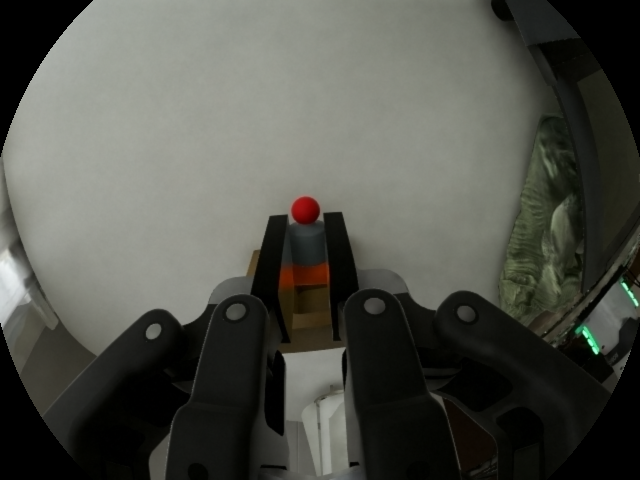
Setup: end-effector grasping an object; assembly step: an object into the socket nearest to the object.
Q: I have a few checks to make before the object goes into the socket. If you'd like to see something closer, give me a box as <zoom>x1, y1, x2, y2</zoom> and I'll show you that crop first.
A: <zoom>190, 180, 390, 380</zoom>
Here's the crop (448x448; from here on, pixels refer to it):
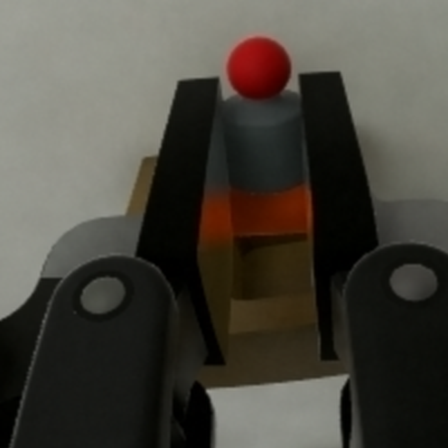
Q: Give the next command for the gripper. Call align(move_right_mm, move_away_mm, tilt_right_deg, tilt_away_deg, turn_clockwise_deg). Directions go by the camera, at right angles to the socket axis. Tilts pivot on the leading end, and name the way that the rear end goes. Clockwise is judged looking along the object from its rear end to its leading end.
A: align(-0.7, 5.3, -8, -5, 0)
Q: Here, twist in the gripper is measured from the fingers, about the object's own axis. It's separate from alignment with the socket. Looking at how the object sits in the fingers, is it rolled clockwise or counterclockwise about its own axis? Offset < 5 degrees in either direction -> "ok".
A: ok
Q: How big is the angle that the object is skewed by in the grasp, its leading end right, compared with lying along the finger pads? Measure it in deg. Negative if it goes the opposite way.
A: 0
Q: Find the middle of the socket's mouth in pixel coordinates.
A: (279, 248)
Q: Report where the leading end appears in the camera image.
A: (271, 207)
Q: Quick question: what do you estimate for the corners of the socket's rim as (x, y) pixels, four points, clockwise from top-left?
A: (230, 214), (327, 199), (339, 287), (223, 303)
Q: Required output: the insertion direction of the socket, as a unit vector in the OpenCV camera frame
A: [0.18, 0.81, 0.56]
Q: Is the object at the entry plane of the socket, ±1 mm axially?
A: No
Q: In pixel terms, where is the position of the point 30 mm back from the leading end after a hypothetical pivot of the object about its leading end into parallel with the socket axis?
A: (228, 55)
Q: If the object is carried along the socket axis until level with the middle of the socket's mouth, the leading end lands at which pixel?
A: (288, 265)
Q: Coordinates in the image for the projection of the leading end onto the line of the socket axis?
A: (262, 190)
